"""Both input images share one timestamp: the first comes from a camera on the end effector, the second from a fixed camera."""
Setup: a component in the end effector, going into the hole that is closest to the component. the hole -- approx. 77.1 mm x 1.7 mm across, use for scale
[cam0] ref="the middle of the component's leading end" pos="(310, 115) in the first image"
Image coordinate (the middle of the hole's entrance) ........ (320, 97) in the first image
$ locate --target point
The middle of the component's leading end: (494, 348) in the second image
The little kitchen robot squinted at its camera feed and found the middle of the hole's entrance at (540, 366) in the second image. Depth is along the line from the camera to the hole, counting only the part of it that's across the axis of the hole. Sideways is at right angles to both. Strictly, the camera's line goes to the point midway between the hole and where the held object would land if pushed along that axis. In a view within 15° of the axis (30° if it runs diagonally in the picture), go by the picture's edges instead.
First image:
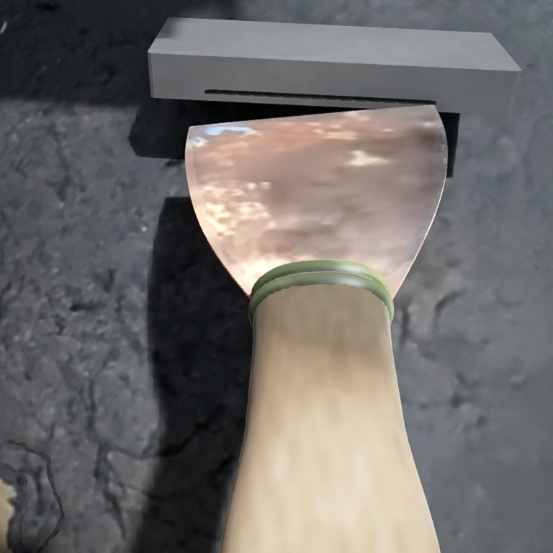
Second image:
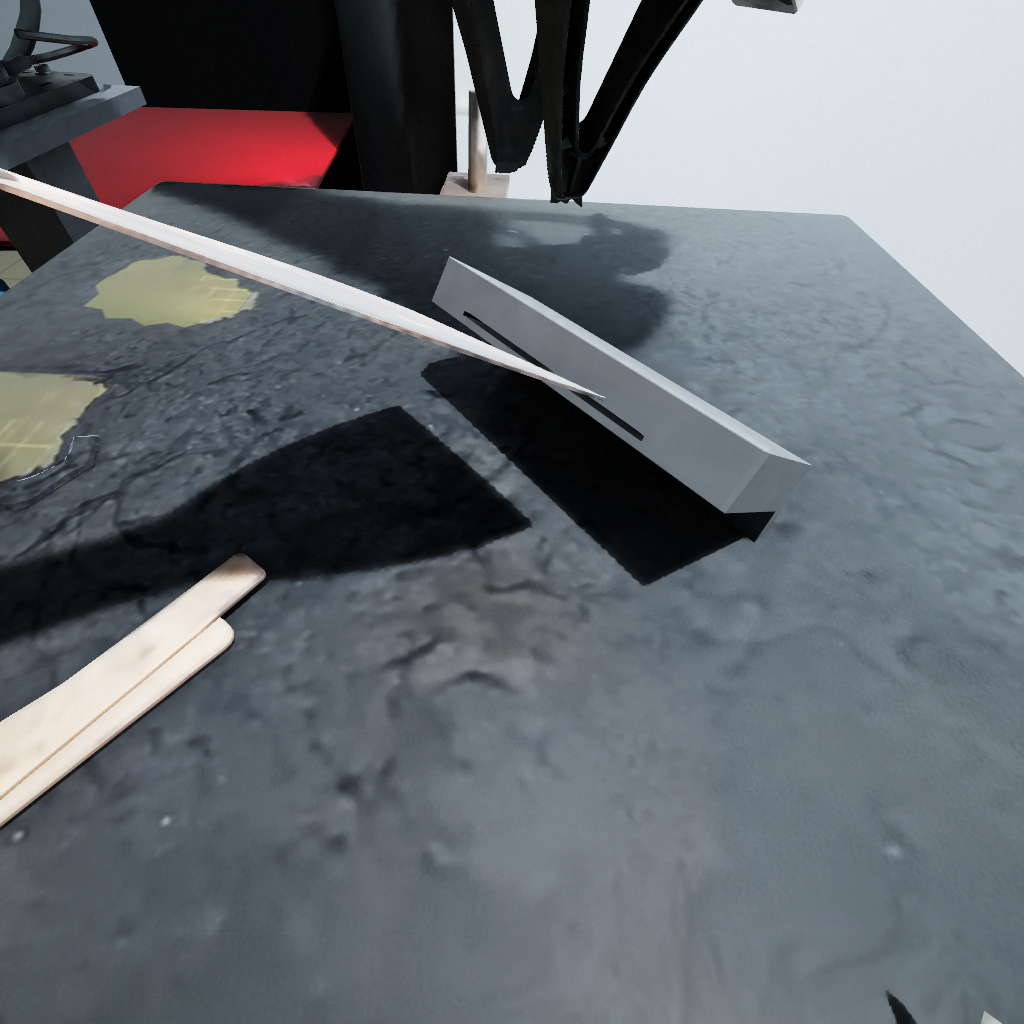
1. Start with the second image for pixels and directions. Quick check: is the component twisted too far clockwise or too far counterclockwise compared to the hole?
counterclockwise
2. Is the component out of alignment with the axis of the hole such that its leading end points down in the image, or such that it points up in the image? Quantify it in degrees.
0°
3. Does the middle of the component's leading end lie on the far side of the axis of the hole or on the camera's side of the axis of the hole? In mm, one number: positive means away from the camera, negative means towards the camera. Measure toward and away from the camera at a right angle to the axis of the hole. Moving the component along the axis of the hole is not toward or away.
3.4
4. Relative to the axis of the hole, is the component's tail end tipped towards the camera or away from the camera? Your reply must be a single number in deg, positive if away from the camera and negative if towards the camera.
0
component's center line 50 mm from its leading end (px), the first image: (312, 192)
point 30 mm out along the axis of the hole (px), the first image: (323, 134)
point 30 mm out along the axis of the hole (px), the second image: (461, 339)
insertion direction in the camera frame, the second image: [0.66, -0.01, 0.75]
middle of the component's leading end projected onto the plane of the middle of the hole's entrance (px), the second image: (532, 361)
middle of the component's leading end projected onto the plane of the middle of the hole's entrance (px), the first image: (309, 97)
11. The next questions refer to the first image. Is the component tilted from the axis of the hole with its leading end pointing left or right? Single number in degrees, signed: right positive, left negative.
0
